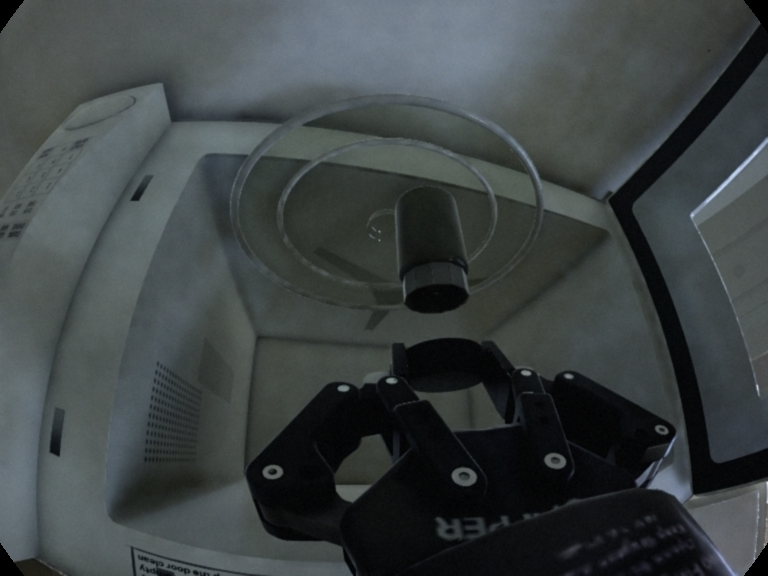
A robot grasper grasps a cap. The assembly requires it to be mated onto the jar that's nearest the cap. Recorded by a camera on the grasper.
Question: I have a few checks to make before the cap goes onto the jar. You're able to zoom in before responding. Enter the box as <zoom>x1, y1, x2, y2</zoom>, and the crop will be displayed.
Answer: <zoom>380, 240, 530, 390</zoom>
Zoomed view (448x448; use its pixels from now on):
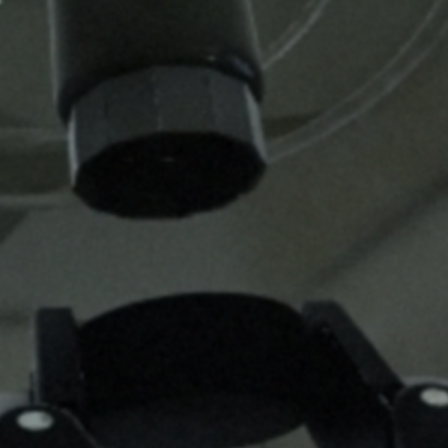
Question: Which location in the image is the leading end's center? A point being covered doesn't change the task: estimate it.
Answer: (187, 336)
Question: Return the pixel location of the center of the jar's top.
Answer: (169, 179)
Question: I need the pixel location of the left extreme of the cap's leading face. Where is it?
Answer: (67, 346)
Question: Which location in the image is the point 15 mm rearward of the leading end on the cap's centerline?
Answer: (193, 416)
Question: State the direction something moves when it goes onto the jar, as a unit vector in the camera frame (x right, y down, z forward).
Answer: [-0.02, -0.87, 0.49]
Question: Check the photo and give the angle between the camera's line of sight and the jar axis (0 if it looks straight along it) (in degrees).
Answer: 63°
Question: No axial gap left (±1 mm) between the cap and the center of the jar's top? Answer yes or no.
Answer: no
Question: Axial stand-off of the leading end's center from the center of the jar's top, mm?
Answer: 30.1 mm
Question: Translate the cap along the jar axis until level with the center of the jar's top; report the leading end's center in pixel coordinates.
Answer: (172, 185)
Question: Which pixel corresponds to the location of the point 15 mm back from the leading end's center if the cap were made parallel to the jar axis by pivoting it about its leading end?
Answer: (194, 417)
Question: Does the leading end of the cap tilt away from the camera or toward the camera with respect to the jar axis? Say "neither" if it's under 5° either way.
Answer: neither
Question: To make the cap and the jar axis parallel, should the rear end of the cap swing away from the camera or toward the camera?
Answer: away
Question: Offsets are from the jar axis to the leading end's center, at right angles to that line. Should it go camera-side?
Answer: Yes.
